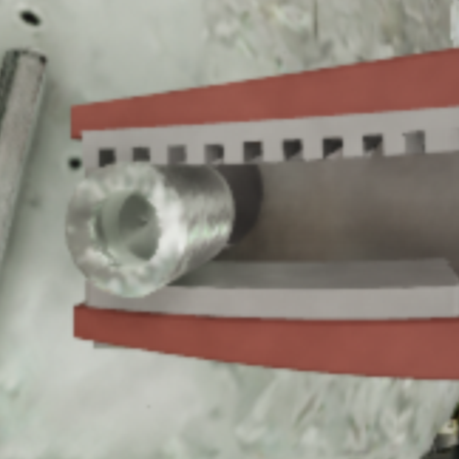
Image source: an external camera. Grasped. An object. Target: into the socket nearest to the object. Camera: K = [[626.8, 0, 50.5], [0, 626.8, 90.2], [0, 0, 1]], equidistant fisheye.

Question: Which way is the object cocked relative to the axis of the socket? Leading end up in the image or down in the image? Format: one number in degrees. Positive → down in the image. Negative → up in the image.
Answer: -5
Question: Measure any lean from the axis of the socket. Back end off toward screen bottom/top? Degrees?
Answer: Toward screen bottom, 5°
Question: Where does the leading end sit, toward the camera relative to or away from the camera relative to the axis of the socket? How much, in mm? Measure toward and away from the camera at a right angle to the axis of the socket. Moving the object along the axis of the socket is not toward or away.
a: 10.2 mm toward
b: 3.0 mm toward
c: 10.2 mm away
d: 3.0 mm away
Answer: b
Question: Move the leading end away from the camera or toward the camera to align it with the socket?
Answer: Away
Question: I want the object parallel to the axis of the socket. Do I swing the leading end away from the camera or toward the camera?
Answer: Toward
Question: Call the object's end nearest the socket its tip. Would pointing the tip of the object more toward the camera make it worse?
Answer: No
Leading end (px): (190, 212)
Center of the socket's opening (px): (214, 192)
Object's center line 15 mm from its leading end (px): (156, 221)
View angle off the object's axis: 16°
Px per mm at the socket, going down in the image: 6.2
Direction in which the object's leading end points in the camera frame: [0.46, 0.11, 0.88]
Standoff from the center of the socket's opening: 16.4 mm
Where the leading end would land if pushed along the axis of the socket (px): (229, 213)
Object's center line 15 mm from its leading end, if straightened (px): (141, 209)
